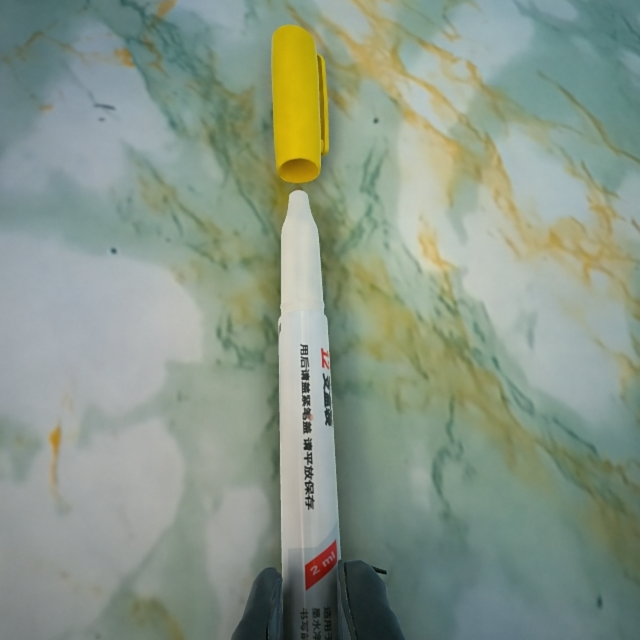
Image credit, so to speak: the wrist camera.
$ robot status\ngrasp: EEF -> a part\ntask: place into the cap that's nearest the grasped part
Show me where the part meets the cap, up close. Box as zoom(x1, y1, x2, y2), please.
zoom(180, 30, 430, 280)
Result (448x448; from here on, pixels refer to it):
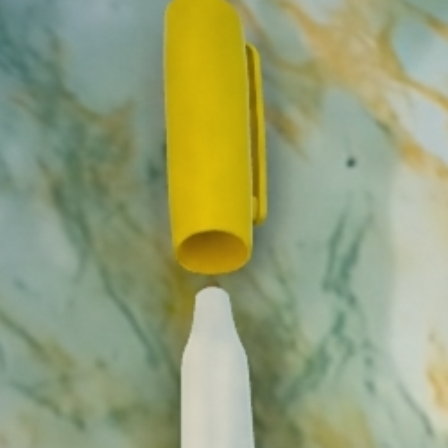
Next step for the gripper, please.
Shift the part 6 mm away from the camera. Then push it straight in.
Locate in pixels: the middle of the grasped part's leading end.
[211, 280]
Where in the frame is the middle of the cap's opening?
[212, 253]
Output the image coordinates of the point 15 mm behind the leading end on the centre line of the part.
[215, 383]
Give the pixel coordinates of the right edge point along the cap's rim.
[247, 252]
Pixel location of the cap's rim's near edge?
[212, 231]
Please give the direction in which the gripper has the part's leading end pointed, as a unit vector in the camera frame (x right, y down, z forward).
[-0.04, -0.92, 0.38]
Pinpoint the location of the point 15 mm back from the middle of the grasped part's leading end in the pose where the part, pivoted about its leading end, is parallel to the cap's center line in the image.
[215, 384]
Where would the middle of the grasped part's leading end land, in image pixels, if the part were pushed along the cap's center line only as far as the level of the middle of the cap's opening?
[209, 224]
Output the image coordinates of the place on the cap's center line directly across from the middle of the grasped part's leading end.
[214, 307]
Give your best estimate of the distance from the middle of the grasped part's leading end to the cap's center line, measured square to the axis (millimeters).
6
